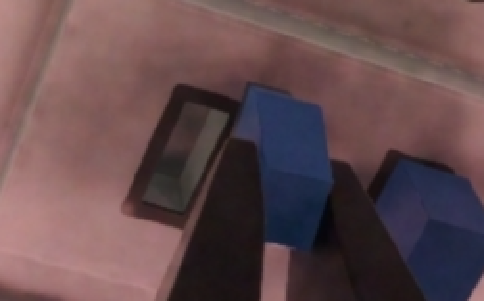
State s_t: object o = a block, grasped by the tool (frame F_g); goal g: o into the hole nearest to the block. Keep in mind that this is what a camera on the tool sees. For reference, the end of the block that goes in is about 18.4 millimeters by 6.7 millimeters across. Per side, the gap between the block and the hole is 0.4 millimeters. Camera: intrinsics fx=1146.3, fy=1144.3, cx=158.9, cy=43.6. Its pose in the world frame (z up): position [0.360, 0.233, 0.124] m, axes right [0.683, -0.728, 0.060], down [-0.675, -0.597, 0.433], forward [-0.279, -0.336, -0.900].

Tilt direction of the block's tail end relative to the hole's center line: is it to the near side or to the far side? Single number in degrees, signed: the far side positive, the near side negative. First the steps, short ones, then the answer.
If it were straight, the block would be seen about 32° from end-on
It's seen about 22° from end-on
Its tail end leans 32 - 22 = 10° to the near side, so its leading end points to the far side
Answer: -10
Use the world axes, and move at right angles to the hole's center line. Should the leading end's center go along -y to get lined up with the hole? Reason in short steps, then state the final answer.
Move right ≈ -10.2 mm, along [0.81, -0.58, 0.00]
Move to the far side ≈ 3.1 mm, along [-0.58, -0.81, 0.00]
y: -10.2 × -0.58 + 3.1 × -0.81 = 3.4 mm
Answer: no
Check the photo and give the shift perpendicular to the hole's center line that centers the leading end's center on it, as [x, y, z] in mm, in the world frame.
[-10.1, 3.4, 0.0]
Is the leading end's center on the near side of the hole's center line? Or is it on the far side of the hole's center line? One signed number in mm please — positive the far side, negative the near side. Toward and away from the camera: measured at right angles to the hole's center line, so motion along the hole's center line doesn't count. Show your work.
Leading end at (250,144), hole at (185,159)
Gap along the axis ≈ 4.3 mm
Pushed straight in, it lands at (247,129)
Its miss has a component of 17.5 px to the near side
Scale that way ≈ 5.61 px/mm
Offset = 17.5 / 5.61 = 3.1 mm
Answer: -3.1
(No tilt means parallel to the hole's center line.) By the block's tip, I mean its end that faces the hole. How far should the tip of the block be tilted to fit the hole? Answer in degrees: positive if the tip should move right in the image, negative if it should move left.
+5°
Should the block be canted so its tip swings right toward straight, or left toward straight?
Right
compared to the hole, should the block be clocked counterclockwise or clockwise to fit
clockwise
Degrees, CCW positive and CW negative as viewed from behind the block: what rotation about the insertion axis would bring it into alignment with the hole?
-5°
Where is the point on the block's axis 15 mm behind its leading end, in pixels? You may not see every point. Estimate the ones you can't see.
(271,180)
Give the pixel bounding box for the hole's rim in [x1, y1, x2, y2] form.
[139, 100, 232, 216]
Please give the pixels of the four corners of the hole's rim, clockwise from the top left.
(185,100), (232,114), (184,216), (139,203)
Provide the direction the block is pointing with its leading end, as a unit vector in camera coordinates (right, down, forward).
[-0.11, -0.24, 0.96]
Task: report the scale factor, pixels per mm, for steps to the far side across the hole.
5.6
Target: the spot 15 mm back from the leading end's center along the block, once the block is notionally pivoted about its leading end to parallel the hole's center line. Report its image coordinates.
(265,200)
